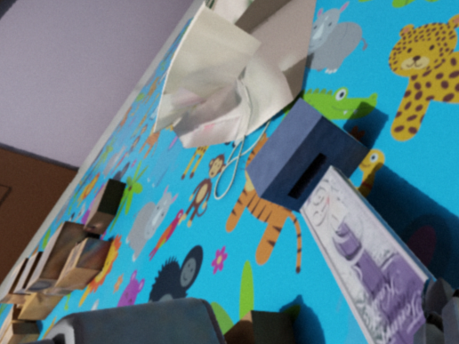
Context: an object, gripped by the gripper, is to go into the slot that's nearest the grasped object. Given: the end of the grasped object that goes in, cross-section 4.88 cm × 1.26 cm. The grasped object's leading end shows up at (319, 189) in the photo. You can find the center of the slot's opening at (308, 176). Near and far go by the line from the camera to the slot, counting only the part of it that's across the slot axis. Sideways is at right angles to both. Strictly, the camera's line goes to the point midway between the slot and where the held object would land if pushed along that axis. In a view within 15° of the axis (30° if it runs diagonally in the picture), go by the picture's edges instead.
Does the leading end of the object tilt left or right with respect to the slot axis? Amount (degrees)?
Right, 2 degrees

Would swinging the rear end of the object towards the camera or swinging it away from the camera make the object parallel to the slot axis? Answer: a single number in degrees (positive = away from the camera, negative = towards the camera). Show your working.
If it were straight, the object would be seen about 46° from end-on
It's seen about 41° from end-on
Its rear end leans 46 - 41 = 5° towards the camera, so its leading end points away from the camera
So: 5

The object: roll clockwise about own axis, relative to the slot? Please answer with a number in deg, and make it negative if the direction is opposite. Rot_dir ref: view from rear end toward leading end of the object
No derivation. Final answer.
-3

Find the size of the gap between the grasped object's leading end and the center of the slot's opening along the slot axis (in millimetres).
22.6 mm

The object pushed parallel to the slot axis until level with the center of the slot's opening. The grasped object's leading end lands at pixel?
(308, 175)

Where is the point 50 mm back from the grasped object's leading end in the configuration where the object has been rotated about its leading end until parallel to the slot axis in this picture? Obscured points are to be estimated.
(349, 228)
